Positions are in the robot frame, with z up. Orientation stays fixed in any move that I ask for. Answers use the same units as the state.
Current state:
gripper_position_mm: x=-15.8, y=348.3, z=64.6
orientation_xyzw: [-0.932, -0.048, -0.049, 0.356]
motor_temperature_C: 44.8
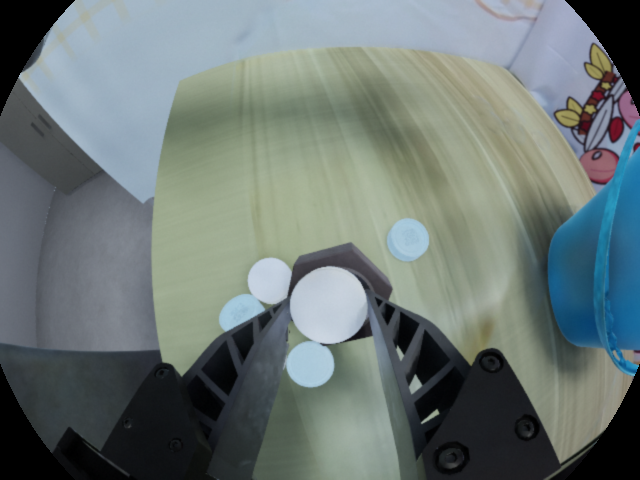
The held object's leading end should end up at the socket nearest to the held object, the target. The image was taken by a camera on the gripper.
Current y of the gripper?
348.3

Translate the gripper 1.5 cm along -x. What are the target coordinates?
x=-30.8, y=348.3, z=64.6
